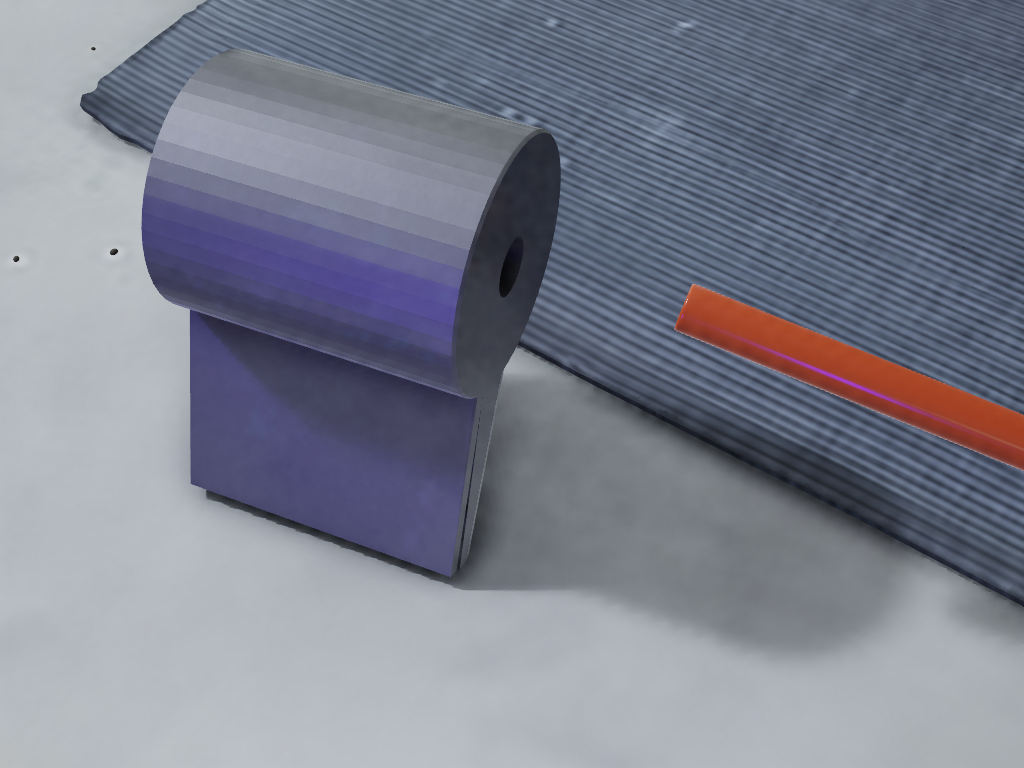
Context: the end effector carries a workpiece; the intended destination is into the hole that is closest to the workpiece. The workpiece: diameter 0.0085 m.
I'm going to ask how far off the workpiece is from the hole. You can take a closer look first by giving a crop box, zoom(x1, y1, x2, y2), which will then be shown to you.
zoom(350, 0, 810, 460)
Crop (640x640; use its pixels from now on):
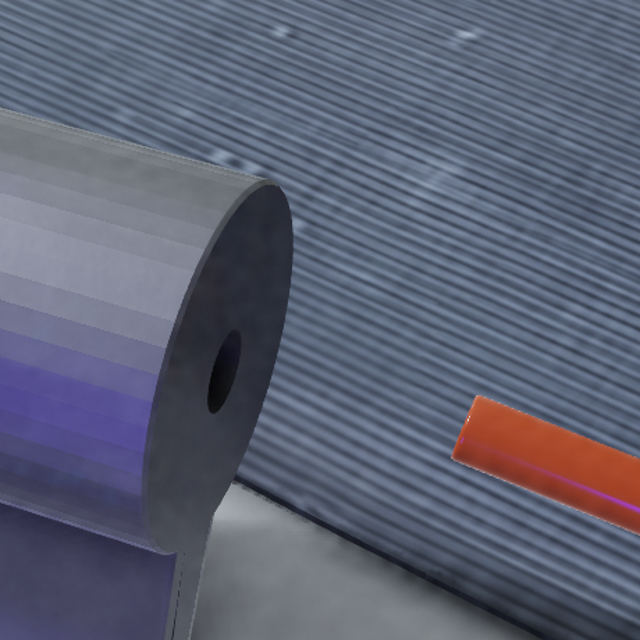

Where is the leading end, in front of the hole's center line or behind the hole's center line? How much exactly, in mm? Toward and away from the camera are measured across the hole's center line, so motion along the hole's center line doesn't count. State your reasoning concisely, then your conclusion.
Leading end at [463, 426], hole at [224, 371]
Gap along the axis ≈ 31.4 mm
Pushed straight in, it lands at [225, 356]
Its miss has a component of 3.9 px toward the viewer
Scale that way ≈ 2.14 px/mm
Offset = 3.9 / 2.14 = 1.8 mm
Final answer: in front, 1.8 mm

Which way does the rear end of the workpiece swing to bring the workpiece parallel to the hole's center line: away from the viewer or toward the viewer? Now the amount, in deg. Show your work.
If it were straight, the workpiece would be seen about 82° from end-on
It's seen about 88° from end-on
Its rear end leans 88 - 82 = 6° away from the viewer, so its leading end points toward the viewer
Final answer: toward, 6°

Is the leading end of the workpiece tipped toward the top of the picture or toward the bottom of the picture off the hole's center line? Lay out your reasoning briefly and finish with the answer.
Leading end at [463, 426]
10 mm back along its center line: [540, 457]
If it were straight, that would be at [543, 449]
The difference has a component of 8.0 px toward the bottom of the picture
At about 8.32 px/mm, that's 8.0 / 8.32 = 1.0 mm
Its rear end leans asin(1.0 / 10) = 6° that way, so its leading end points toward the top of the picture
Final answer: up

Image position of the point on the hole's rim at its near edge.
[213, 368]

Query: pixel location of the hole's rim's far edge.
[235, 374]

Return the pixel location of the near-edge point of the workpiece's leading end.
[462, 426]

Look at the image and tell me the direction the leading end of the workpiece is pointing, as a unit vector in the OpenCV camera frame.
[-0.92, -0.38, 0.12]

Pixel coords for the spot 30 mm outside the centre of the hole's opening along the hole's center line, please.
[450, 438]
